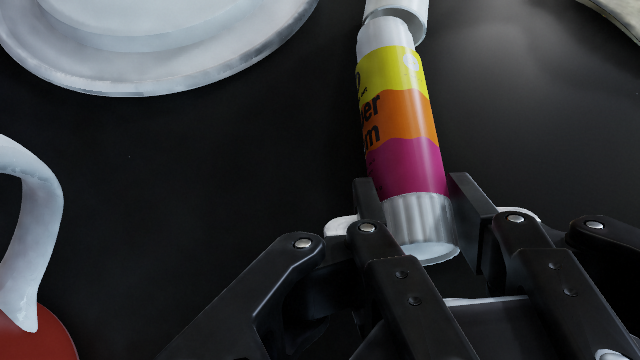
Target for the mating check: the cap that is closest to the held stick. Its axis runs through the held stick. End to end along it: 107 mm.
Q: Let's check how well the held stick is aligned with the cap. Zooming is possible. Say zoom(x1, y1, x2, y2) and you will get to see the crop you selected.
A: zoom(180, 0, 460, 280)
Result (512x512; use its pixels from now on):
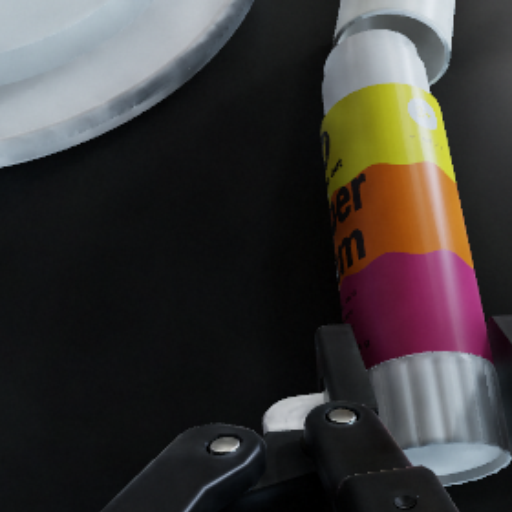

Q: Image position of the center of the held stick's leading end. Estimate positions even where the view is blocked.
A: x=370, y=64

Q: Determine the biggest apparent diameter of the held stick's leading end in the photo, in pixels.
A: 95 px

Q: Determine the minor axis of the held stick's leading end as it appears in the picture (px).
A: 67 px

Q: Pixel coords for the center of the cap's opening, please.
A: x=390, y=56

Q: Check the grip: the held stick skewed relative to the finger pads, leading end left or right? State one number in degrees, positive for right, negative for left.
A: 0

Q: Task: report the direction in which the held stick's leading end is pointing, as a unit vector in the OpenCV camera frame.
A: [-0.06, -0.89, 0.46]

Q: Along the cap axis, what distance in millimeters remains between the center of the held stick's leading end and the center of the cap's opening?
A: 4.4 mm

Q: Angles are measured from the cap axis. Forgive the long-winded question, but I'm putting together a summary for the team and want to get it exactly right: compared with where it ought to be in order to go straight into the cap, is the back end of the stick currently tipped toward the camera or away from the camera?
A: Toward

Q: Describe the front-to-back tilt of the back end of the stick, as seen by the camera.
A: Leaning toward the camera

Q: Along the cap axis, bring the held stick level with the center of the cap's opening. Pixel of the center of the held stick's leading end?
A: x=372, y=51

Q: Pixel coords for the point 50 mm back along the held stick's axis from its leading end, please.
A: x=396, y=226

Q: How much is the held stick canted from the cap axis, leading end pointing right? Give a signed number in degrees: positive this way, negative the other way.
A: -13

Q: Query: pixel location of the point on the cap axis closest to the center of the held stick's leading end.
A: x=388, y=68

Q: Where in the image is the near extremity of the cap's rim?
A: x=396, y=13

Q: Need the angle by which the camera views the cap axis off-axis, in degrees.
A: 46 degrees

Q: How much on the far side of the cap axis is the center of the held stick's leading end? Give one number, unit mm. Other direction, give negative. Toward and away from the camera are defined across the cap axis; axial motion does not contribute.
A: -0.8
